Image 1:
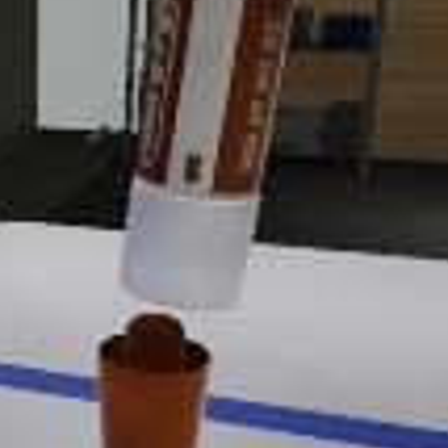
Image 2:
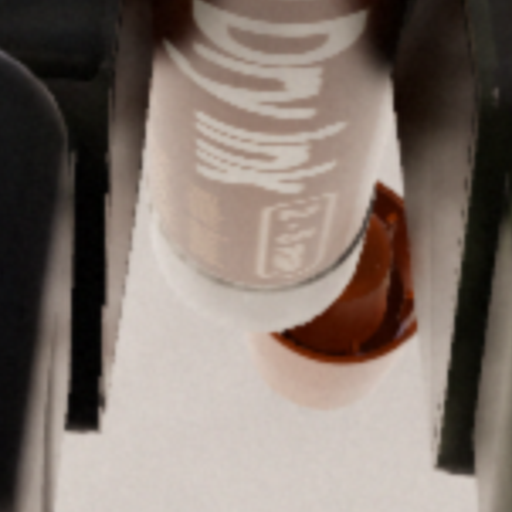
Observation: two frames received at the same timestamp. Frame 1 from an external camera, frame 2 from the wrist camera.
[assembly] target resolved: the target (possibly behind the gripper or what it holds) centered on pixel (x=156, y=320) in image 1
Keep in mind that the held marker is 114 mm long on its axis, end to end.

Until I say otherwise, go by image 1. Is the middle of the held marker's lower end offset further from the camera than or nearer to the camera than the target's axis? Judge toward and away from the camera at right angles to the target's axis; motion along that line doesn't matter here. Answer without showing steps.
nearer
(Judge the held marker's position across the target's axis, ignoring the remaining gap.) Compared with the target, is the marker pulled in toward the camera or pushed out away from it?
Pulled in
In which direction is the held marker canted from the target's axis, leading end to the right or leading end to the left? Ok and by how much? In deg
5° left
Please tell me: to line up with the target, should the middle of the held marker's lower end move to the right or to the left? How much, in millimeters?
3 mm left
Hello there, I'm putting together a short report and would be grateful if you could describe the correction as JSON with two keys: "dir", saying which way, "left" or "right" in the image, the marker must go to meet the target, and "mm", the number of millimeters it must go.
{"dir": "left", "mm": 3}
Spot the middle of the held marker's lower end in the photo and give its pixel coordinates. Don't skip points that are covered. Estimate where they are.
[178, 289]
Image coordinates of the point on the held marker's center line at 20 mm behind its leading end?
[200, 159]
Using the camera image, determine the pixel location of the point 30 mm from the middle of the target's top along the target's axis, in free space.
[167, 134]
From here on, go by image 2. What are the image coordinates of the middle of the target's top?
[341, 244]
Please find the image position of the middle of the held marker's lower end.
[255, 225]
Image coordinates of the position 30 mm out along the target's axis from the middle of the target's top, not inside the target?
[370, 118]
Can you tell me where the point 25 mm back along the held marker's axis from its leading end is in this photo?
[263, 145]
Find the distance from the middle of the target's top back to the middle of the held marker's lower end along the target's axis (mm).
8
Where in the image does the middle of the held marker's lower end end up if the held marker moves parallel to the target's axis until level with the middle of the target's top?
[252, 254]
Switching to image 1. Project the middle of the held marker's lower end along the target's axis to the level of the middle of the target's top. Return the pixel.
[175, 338]
